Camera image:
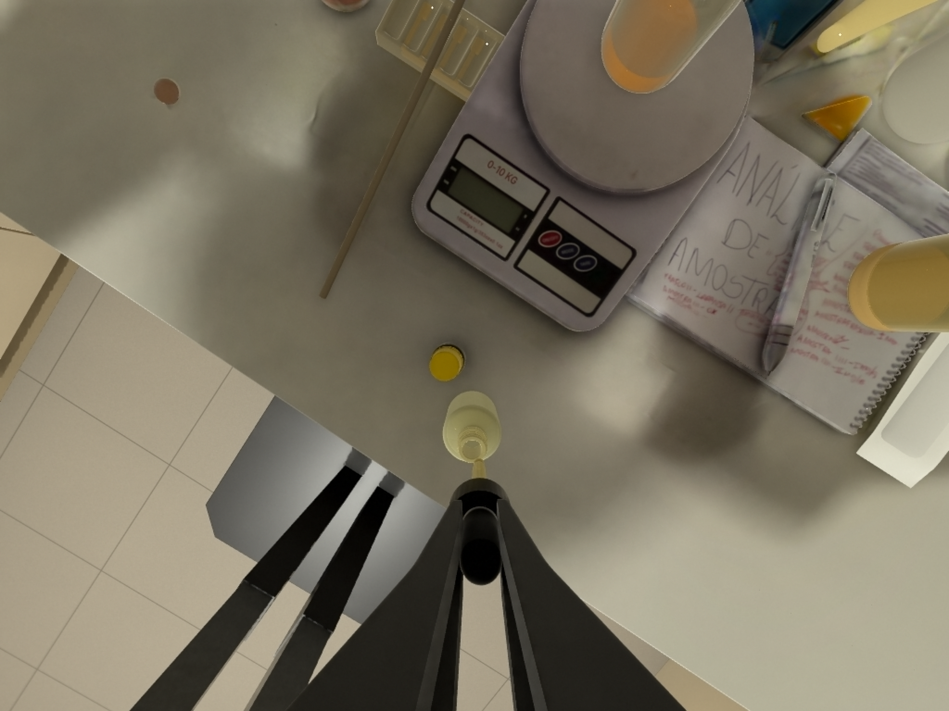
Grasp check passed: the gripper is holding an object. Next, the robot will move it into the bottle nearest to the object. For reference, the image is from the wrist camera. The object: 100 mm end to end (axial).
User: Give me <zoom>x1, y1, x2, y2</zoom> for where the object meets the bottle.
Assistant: <zoom>420, 400, 520, 500</zoom>
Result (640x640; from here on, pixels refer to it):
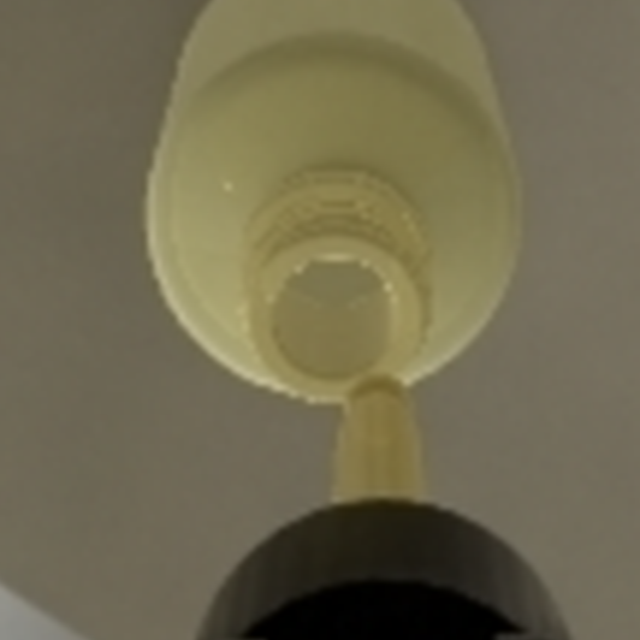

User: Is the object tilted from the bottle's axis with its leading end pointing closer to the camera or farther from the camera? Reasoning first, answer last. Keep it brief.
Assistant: If it were straight, the object would be seen about 24° from end-on
It's seen about 16° from end-on
Its back end leans 24 - 16 = 8° closer to the camera, so its leading end points farther from the camera
Final answer: Farther

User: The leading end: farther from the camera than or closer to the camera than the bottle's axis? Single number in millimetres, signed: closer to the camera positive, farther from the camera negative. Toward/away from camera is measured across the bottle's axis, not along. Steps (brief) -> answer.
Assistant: Leading end at (377, 398), bottle at (335, 319)
Gap along the axis ≈ 7.7 mm
Pushed straight in, it lands at (375, 362)
Its miss has a component of 44.4 px farther from the camera
Scale that way ≈ 10.4 px/mm
Offset = 44.4 / 10.4 = 4.3 mm
Final answer: -4.3
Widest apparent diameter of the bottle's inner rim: 122 px
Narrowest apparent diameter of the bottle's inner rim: 116 px
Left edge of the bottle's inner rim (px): (274, 320)
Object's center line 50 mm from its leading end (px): (382, 619)
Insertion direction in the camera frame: [-0.01, -0.10, 0.99]
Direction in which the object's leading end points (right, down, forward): [0.01, 0.05, 1.00]
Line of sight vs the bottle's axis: 22°
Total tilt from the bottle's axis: 9°
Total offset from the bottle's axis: 5.6 mm
